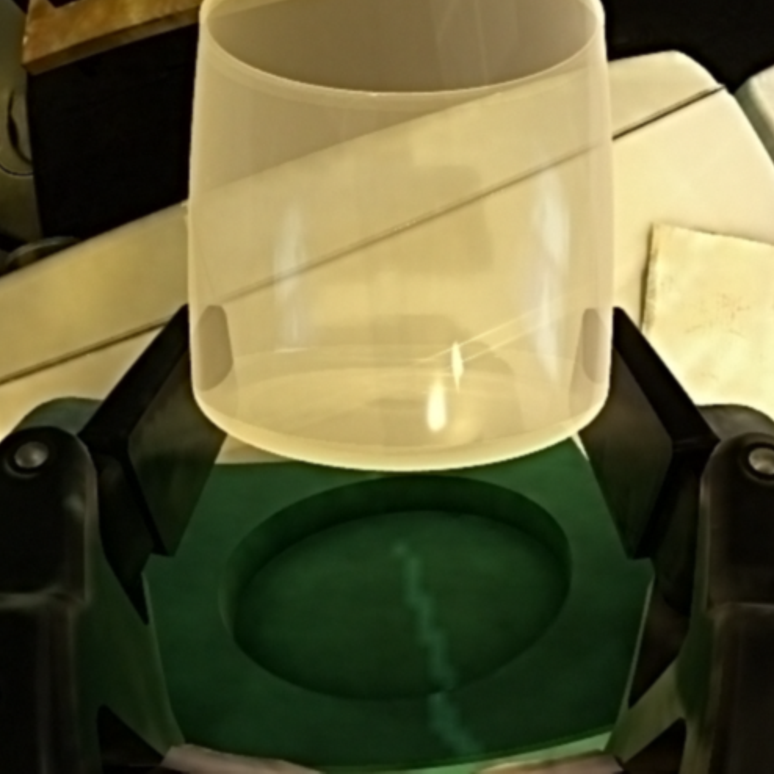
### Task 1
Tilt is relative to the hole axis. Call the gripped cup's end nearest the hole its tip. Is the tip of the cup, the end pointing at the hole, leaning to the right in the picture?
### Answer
No

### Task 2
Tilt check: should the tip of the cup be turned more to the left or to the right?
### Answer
right

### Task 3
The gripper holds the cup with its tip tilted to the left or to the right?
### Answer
The tip is tilted to the left.

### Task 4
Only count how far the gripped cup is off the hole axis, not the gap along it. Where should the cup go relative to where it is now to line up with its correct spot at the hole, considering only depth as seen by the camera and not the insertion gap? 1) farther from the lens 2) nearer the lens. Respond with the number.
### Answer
1

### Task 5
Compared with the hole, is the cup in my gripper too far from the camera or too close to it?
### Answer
It's too close to the camera.

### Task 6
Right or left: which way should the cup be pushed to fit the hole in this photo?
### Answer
It should be pushed to the left.

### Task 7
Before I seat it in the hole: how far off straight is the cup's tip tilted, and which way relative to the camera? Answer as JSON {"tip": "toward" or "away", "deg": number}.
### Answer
{"tip": "toward", "deg": 8}
